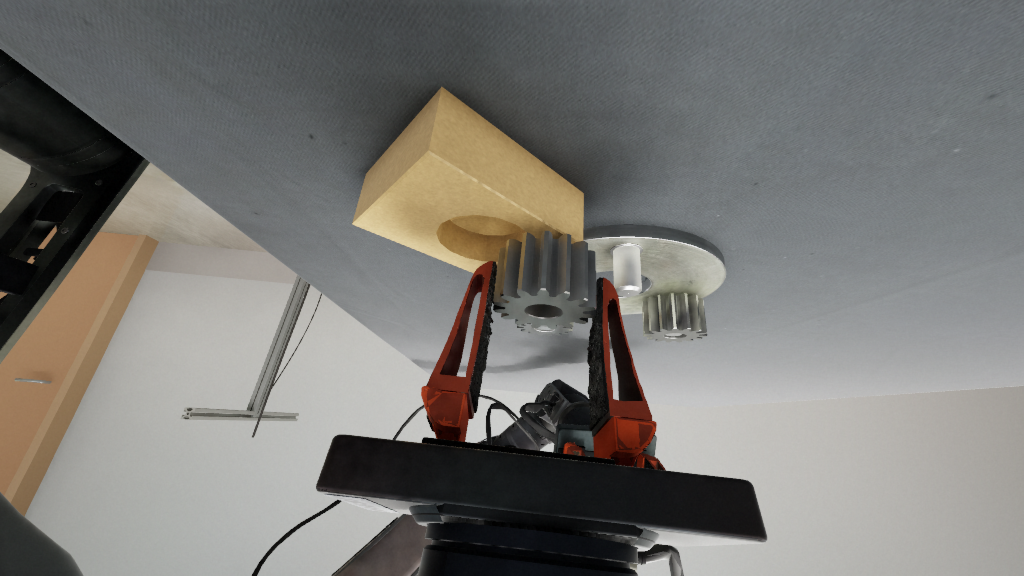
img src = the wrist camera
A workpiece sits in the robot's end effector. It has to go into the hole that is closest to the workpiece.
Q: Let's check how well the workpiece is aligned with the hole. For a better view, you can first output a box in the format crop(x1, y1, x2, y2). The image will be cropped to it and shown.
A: crop(320, 40, 720, 440)
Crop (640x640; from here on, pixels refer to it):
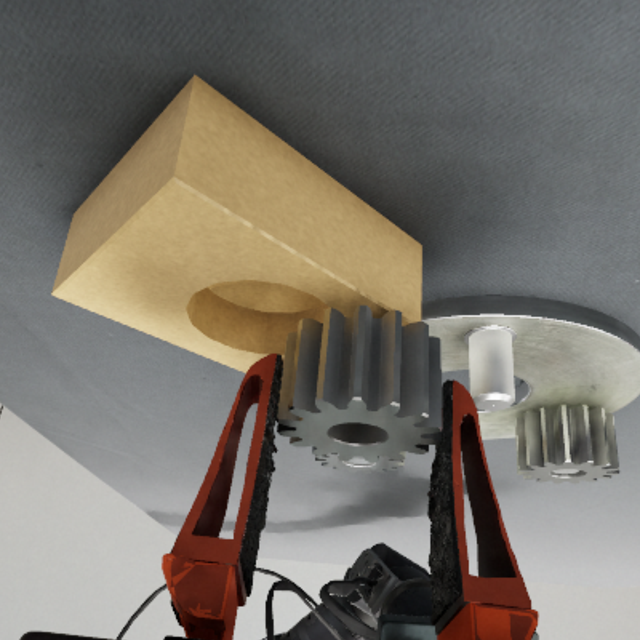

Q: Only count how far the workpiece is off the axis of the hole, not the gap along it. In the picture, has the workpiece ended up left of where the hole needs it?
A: No

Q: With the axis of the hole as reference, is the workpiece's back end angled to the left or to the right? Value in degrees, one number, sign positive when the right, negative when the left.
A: -1

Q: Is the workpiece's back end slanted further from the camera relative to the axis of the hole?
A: no

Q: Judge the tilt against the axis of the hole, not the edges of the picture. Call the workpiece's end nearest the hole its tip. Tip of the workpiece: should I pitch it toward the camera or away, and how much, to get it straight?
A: Toward, 4°

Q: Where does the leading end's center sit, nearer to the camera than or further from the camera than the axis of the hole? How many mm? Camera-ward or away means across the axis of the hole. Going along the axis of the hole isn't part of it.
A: nearer, 2.8 mm

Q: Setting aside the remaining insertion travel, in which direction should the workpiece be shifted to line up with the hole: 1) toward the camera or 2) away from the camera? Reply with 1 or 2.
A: 2
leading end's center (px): [363, 349]
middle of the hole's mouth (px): [263, 322]
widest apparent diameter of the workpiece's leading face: 156 px
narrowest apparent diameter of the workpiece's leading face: 80 px
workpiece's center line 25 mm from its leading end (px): [357, 433]
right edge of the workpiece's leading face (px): [440, 356]
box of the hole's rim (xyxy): [186, 280, 339, 354]
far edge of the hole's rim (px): [266, 354]
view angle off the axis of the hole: 62°
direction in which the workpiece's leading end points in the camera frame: [0.09, -0.90, 0.43]
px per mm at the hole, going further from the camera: 1.7
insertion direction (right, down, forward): [0.08, -0.93, 0.36]
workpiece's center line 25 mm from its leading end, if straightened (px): [358, 436]
